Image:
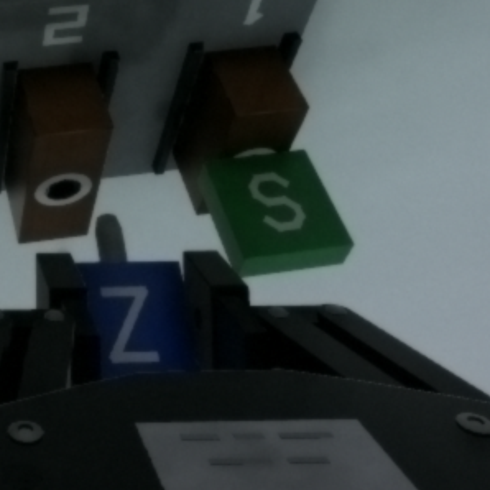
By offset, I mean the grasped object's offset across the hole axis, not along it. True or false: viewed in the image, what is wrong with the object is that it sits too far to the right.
True
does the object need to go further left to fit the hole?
yes
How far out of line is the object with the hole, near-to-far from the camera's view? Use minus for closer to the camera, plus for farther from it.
-7.3 mm
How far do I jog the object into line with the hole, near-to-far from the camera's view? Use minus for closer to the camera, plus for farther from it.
+7.3 mm
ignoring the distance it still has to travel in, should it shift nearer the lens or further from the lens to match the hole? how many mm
further from the lens, 7.3 mm
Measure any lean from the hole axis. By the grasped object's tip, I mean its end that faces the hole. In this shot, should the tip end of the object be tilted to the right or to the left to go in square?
It should be tilted to the left.
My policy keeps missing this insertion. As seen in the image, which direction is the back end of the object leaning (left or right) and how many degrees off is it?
Left, 8 degrees
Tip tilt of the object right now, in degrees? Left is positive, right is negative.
-8°
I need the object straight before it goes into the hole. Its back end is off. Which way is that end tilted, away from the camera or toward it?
Away from the camera.
